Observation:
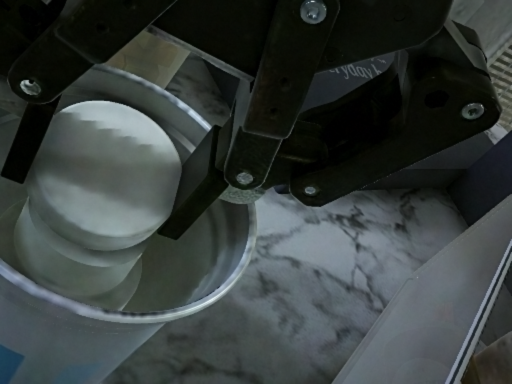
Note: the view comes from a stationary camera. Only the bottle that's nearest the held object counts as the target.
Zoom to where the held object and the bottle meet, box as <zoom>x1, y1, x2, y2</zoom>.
<zoom>0, 50, 270, 320</zoom>
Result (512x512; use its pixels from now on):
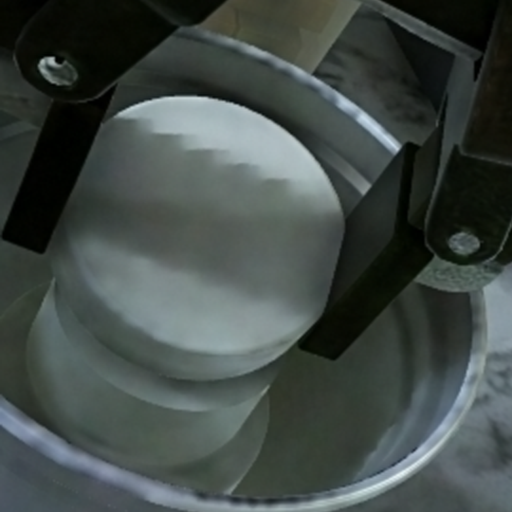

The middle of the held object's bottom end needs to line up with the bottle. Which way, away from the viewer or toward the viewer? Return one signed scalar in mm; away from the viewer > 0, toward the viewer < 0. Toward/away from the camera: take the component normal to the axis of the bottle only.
-7.2

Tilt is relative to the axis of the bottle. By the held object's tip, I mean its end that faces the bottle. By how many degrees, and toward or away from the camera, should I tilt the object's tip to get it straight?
17 degrees, toward the camera.

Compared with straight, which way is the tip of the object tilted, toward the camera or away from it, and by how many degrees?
Away from the camera, 17°
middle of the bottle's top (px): (178, 309)
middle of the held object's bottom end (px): (193, 250)
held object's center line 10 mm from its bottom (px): (209, 226)
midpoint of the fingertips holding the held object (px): (186, 265)
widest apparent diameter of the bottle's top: 244 px
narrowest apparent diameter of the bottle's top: 178 px
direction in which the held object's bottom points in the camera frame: [-0.48, 0.38, 0.79]
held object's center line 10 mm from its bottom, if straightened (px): (213, 212)
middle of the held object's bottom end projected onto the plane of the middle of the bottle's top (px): (179, 275)
